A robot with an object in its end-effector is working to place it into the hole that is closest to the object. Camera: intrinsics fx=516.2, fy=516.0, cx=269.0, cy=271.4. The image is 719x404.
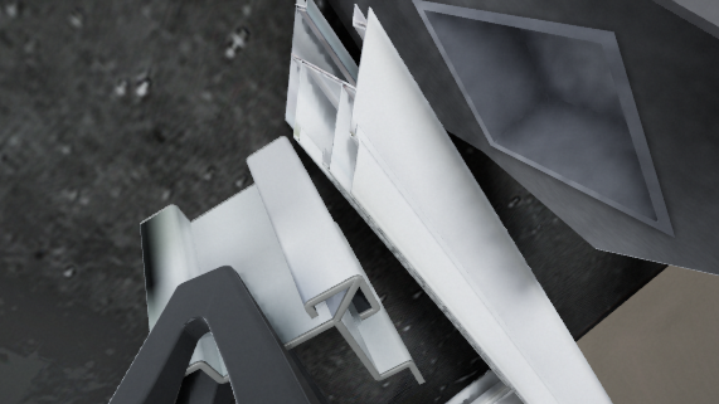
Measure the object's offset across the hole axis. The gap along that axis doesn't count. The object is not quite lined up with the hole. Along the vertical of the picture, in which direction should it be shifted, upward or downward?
Downward
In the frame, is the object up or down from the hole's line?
It's up from the line in the frame.
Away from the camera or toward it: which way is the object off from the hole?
toward
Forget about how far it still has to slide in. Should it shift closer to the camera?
No
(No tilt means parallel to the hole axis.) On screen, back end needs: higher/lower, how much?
Lower, 12°
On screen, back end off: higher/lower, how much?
Higher, 12°
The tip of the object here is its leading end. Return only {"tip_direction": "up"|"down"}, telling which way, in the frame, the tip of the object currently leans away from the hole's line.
{"tip_direction": "down"}
